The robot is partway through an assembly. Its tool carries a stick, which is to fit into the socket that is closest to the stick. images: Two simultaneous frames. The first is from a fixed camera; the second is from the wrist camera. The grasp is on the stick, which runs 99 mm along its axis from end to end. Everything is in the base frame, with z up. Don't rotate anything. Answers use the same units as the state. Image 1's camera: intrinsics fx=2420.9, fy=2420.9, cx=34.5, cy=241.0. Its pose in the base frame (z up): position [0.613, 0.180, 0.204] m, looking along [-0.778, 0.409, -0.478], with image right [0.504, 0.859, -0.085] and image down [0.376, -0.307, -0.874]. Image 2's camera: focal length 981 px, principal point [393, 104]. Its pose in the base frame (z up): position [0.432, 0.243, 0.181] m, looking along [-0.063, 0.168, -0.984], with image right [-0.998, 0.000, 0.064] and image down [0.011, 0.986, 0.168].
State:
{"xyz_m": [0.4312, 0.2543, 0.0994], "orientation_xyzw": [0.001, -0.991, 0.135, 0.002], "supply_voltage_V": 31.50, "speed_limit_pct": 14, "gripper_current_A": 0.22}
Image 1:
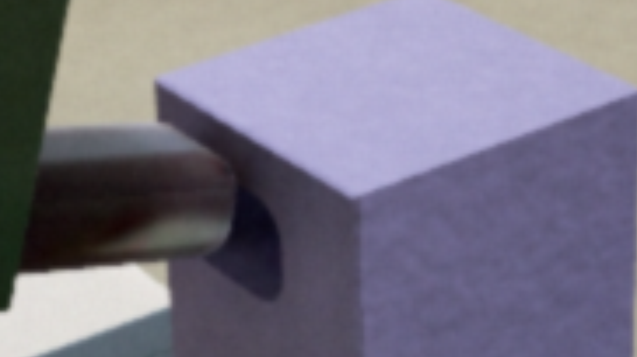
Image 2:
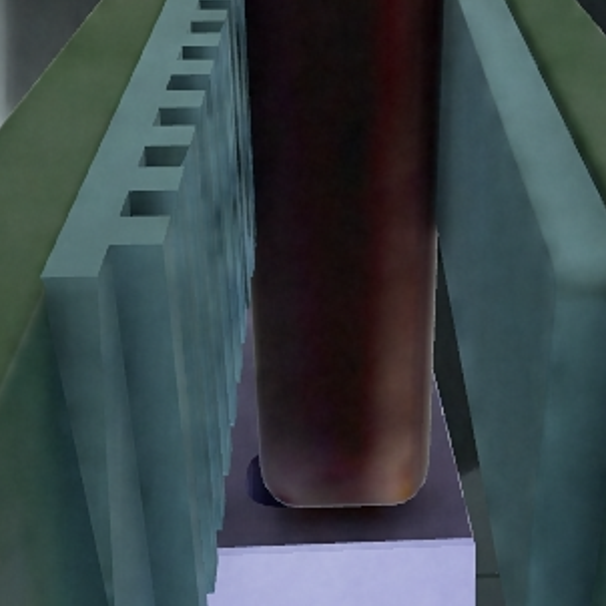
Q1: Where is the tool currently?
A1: [0.4312, 0.2543, 0.0994]
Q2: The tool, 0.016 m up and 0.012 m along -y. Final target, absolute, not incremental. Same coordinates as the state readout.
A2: [0.4312, 0.2423, 0.1154]
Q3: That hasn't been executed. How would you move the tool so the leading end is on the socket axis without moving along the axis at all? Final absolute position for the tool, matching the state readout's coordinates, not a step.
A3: [0.4329, 0.2543, 0.0943]
